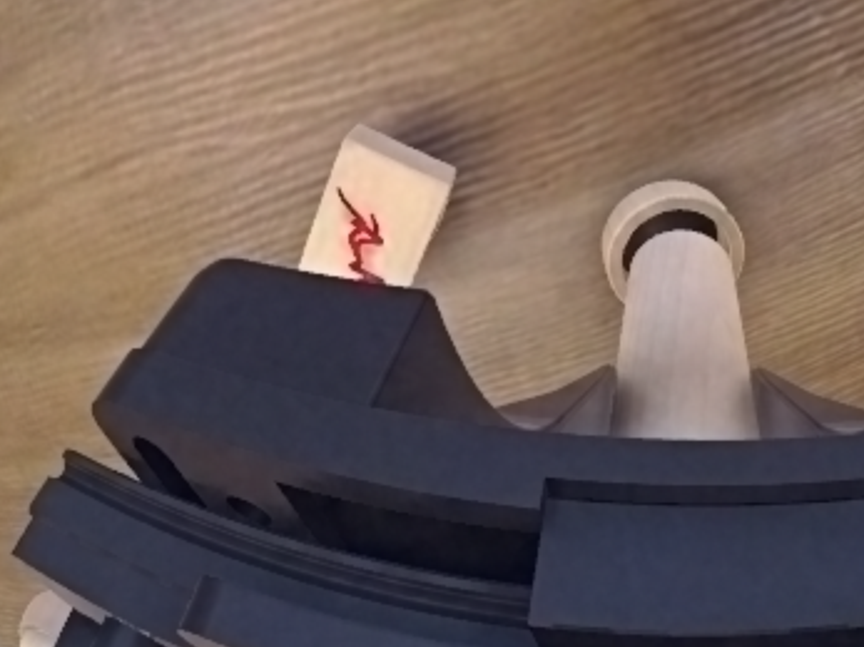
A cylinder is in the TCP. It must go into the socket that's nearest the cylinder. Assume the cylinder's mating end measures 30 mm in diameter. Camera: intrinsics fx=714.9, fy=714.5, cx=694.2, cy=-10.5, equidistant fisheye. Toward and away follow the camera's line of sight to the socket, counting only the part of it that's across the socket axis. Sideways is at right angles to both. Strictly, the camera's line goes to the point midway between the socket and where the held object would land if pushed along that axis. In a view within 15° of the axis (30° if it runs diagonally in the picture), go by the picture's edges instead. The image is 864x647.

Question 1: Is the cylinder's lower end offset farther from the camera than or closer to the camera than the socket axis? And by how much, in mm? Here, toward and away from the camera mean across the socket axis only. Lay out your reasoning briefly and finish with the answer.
Leading end at (681, 276), socket at (676, 260)
Gap along the axis ≈ 7.0 mm
Pushed straight in, it lands at (676, 266)
Its miss has a component of 4.9 px farther from the camera
Scale that way ≈ 2.94 px/mm
Offset = 4.9 / 2.94 = 1.7 mm
Answer: 1.7 mm farther
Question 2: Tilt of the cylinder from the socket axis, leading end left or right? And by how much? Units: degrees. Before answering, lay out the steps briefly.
Leading end at (681, 276)
50 mm back along its center line: (682, 374)
If it were straight, that would be at (725, 365)
The difference has a component of 43.3 px left
At about 4.38 px/mm, that's 43.3 / 4.38 = 9.9 mm
Its rear end leans asin(9.9 / 50) = 11° that way, so its leading end points right
Answer: 11 deg right
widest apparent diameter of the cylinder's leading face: 103 px
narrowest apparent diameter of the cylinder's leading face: 89 px
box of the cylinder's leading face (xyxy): [629, 230, 732, 319]
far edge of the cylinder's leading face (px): (700, 315)
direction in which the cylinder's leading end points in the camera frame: [-0.02, -0.09, 1.00]
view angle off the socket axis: 27 deg
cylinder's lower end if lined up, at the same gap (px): (681, 270)
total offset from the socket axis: 1.9 mm
